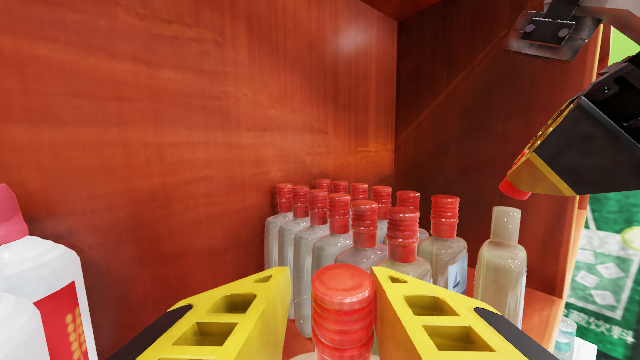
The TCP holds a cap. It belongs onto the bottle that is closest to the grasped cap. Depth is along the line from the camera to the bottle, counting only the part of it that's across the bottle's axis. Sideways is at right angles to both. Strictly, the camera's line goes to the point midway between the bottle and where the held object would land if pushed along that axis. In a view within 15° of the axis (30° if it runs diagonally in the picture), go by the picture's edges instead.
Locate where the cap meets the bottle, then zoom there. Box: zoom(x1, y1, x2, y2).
zoom(460, 160, 560, 260)
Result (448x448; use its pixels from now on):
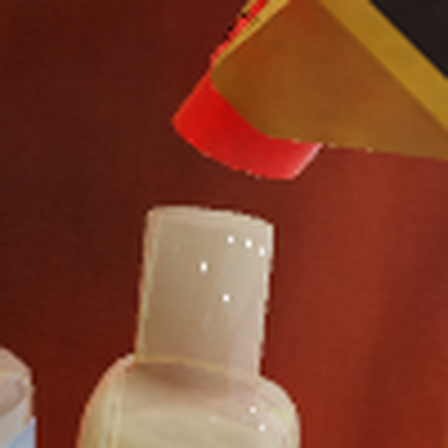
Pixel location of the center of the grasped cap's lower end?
(232, 146)
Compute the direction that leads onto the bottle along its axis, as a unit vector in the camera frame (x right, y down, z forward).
[0.02, 0.99, 0.14]
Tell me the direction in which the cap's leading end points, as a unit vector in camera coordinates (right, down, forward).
[-0.14, 0.82, 0.55]
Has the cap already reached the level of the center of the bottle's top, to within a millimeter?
no
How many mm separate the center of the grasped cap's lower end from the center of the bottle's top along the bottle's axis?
12.8 mm
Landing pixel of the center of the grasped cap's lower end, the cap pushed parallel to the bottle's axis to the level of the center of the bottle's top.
(226, 210)
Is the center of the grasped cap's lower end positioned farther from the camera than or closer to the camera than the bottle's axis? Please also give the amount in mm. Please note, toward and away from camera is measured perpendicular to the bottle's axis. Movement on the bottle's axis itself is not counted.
Can't tell exactly from this view: probably between 2.0 mm farther and 19.0 mm farther. A closer look or another angle would help.
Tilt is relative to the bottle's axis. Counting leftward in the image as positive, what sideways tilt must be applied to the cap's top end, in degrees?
24°
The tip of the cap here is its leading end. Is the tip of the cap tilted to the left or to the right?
The tip is tilted to the left.
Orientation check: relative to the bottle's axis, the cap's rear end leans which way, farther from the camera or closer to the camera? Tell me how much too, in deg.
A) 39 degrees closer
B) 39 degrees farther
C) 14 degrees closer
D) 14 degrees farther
C
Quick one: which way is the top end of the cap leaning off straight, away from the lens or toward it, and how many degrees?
Toward the lens, 14°
